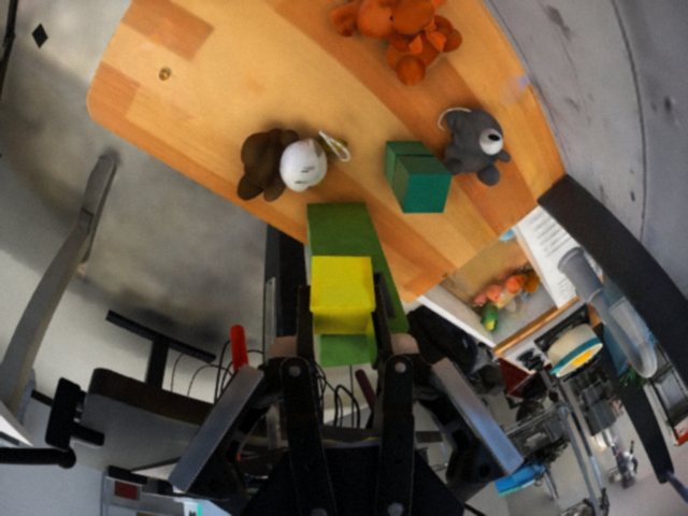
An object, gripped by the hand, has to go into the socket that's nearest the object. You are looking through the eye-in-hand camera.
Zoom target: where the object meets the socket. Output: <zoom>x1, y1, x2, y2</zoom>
<zoom>260, 210, 440, 390</zoom>
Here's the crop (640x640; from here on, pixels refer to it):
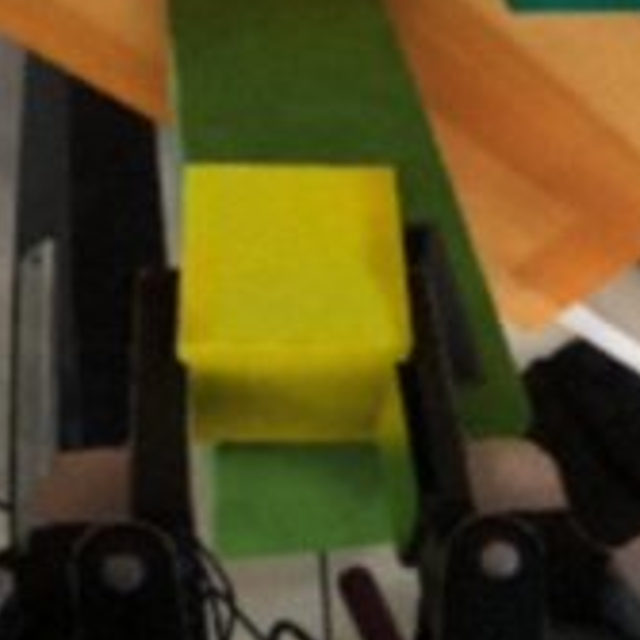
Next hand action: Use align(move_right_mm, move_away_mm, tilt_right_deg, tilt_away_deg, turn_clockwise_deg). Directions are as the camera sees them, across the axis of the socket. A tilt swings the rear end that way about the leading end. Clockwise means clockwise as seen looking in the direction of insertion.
align(10.1, 15.6, -1, 9, -6)
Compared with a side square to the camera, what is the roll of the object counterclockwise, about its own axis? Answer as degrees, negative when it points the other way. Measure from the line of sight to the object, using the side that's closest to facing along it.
6
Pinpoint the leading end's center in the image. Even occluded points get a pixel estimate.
(282,356)
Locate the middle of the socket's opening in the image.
(353,306)
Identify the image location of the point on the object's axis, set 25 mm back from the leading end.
(291,267)
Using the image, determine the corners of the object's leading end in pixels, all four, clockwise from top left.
(189,276), (370,277), (383,441), (184,442)
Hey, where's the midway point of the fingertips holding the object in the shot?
(284,305)
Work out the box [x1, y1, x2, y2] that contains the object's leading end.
[184, 276, 383, 442]
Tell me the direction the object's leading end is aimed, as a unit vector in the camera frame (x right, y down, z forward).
[-0.06, 0.62, 0.78]
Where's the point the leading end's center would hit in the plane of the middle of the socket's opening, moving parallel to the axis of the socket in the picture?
(280,373)
